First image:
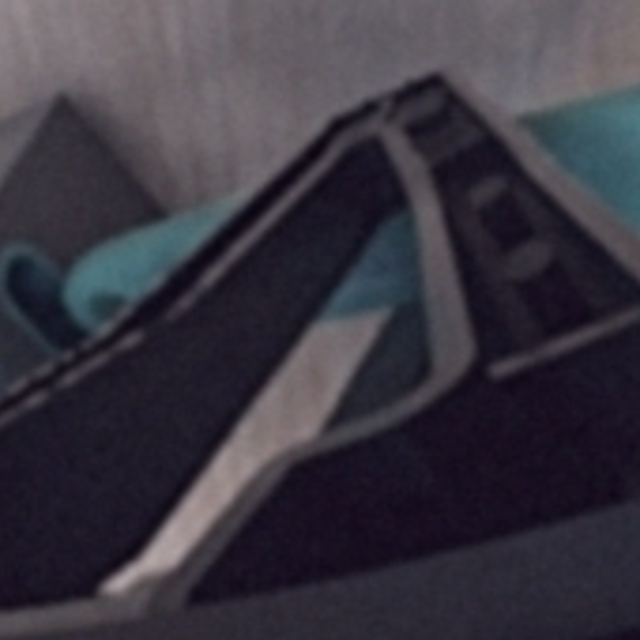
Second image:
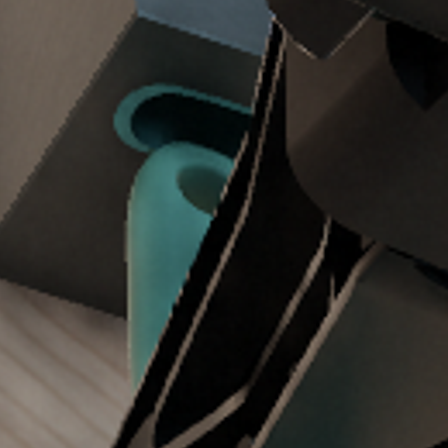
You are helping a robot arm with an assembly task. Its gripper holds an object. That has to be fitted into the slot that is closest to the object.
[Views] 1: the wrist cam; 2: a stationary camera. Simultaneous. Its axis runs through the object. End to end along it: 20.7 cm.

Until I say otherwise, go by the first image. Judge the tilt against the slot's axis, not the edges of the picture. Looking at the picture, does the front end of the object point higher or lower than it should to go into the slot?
higher

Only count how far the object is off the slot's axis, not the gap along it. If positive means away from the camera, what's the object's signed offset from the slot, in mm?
+2 mm

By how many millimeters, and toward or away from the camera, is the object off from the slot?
2 mm away from the camera.
